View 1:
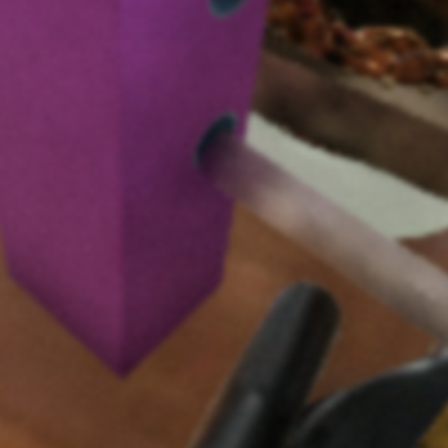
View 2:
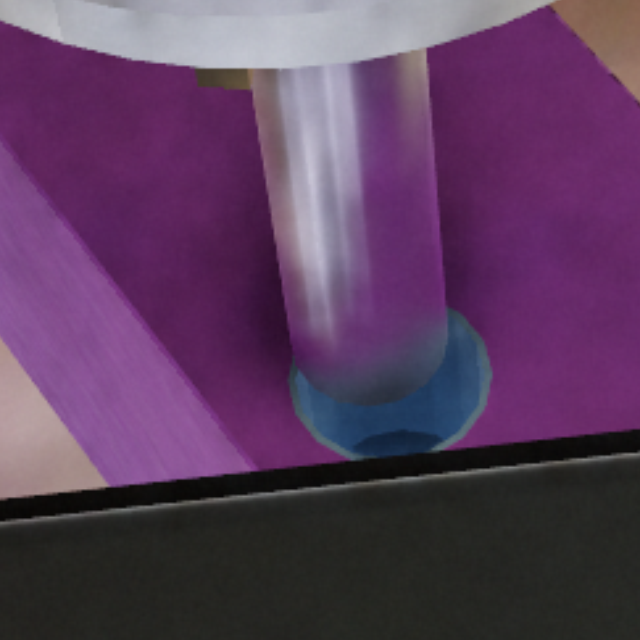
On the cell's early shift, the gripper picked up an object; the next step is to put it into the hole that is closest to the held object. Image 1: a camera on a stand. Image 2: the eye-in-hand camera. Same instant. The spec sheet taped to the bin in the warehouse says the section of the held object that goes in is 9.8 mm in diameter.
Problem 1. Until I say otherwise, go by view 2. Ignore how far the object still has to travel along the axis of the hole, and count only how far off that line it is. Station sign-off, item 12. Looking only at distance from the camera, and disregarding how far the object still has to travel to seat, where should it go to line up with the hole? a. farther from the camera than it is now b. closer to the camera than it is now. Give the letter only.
b

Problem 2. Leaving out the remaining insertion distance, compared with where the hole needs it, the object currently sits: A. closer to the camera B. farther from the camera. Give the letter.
B

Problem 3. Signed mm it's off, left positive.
1.0 mm
